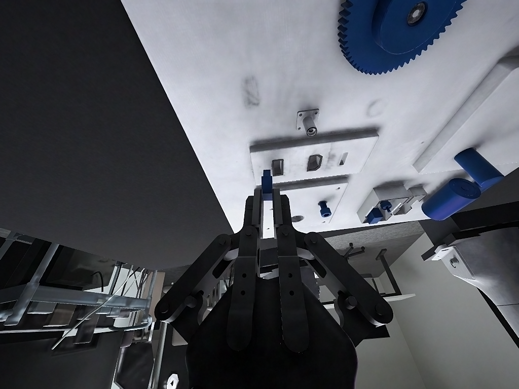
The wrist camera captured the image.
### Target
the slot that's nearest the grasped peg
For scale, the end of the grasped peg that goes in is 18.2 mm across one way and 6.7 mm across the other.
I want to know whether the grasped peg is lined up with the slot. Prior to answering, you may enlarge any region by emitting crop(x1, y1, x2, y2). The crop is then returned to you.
crop(200, 140, 300, 240)
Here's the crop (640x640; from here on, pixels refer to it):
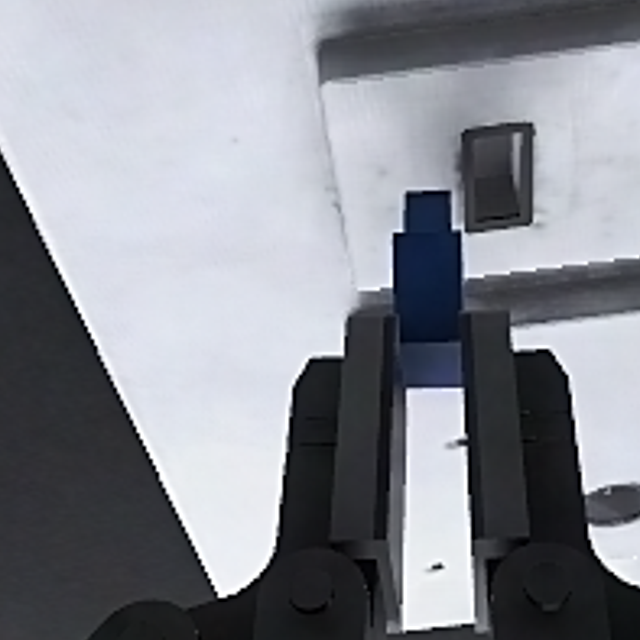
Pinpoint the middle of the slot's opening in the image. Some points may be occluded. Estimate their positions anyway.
(497,179)
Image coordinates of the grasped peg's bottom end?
(430,236)
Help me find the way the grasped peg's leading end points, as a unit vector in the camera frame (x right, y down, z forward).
[0.03, -0.75, 0.66]
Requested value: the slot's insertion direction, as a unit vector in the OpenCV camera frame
[-0.09, -0.81, 0.58]
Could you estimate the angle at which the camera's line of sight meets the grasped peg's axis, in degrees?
43
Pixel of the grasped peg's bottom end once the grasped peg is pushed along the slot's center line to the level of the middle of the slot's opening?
(422,184)
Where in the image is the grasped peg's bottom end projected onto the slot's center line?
(508,231)
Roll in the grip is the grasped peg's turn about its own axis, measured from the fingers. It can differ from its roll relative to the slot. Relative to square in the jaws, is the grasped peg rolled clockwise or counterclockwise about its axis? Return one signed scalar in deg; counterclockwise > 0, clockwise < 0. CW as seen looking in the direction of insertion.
0
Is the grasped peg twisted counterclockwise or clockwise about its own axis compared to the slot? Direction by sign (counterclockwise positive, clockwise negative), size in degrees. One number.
0
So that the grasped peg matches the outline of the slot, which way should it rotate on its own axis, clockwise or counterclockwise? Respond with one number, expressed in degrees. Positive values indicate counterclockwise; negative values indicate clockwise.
0
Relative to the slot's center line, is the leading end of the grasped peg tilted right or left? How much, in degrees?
5° right
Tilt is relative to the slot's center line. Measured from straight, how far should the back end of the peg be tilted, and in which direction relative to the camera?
7°, away from the camera
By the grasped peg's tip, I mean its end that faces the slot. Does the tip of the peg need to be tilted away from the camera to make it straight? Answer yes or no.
no
